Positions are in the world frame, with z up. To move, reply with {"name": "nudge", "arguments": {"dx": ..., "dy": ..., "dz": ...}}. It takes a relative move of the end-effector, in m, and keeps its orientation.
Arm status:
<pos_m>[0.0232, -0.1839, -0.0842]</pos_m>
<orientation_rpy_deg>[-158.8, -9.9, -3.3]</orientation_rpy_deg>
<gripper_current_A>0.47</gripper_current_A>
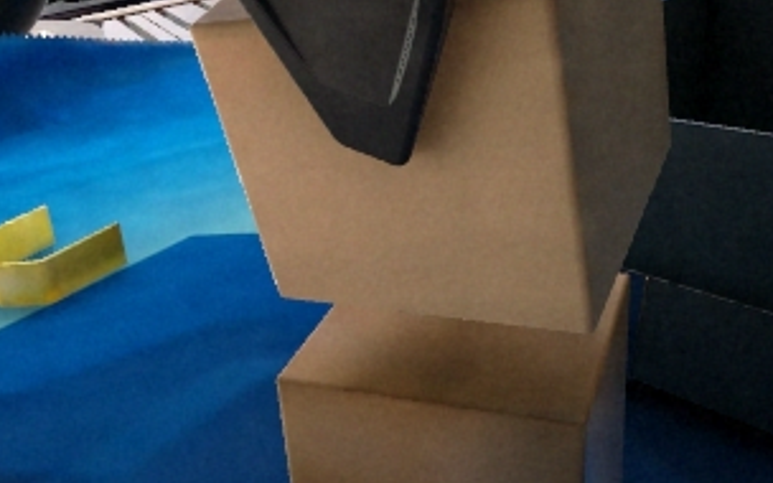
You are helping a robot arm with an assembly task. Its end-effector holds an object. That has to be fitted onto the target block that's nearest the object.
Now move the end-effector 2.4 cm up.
{"name": "nudge", "arguments": {"dx": 0.0000, "dy": 0.0000, "dz": 0.0240}}
